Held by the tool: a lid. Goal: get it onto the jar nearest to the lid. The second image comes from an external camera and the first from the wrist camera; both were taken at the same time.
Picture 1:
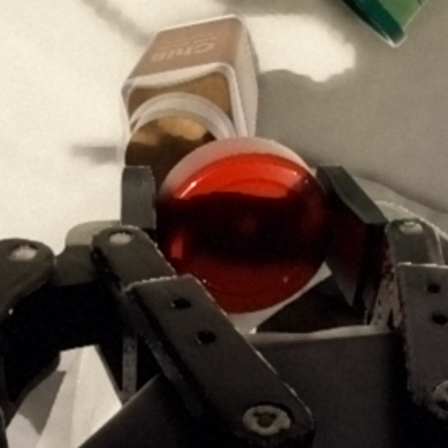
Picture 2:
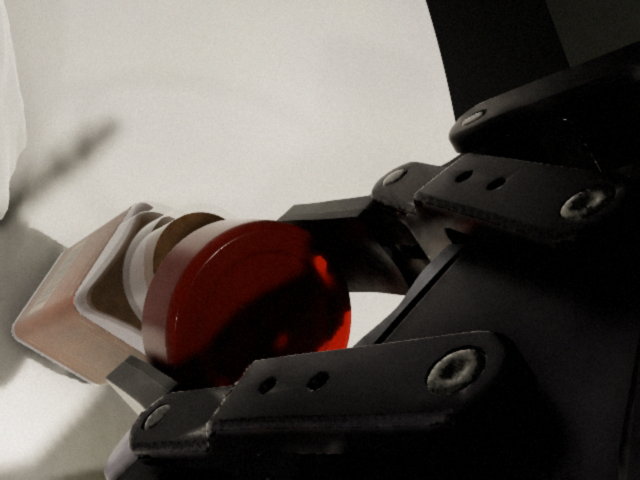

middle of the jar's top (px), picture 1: [174, 163]
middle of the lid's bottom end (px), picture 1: [237, 215]
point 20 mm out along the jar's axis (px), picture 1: [163, 193]
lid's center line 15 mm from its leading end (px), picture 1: [248, 240]
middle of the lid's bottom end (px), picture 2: [236, 316]
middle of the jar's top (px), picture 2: [207, 267]
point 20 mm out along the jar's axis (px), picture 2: [244, 253]
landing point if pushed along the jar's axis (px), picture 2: [166, 335]
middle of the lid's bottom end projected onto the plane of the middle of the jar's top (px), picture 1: [245, 155]
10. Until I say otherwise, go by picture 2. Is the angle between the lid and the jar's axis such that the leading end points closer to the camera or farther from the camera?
farther
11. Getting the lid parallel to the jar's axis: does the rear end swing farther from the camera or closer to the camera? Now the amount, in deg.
farther, 8°
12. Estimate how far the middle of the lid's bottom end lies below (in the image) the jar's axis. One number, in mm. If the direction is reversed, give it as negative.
14
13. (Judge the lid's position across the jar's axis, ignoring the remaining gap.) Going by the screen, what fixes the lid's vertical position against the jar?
Bring it higher
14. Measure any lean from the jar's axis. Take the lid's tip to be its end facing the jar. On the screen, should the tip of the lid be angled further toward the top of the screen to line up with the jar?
No
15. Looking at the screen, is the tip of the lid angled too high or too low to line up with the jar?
Too high
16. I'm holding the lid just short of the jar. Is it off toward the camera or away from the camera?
It's off toward the camera.
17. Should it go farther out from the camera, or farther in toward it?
Farther out from the camera, 18 mm.
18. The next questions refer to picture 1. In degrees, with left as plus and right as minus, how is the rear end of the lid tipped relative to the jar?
-12°
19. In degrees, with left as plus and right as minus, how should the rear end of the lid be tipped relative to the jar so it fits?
+12°
